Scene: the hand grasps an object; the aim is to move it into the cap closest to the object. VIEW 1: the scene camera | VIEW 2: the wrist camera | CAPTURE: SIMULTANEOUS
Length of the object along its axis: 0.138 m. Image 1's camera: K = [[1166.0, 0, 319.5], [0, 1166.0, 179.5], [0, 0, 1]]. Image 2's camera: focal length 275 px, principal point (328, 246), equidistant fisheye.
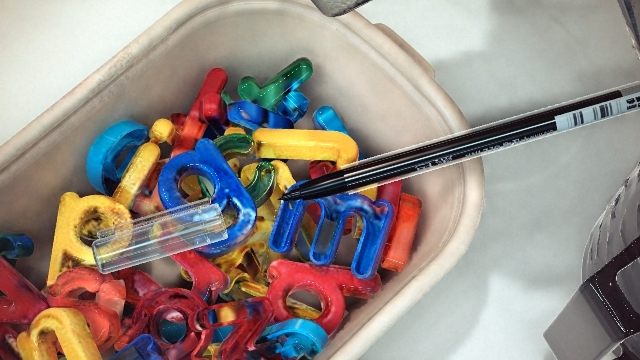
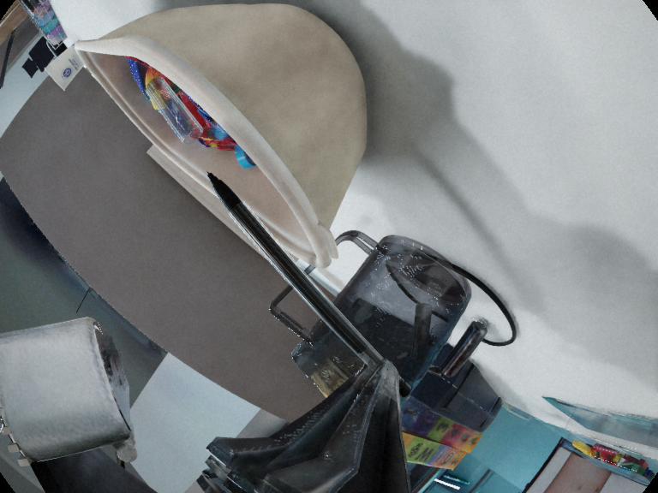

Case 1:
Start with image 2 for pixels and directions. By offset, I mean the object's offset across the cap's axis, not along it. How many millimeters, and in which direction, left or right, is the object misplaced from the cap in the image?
4 mm, left
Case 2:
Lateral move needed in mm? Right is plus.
4 mm
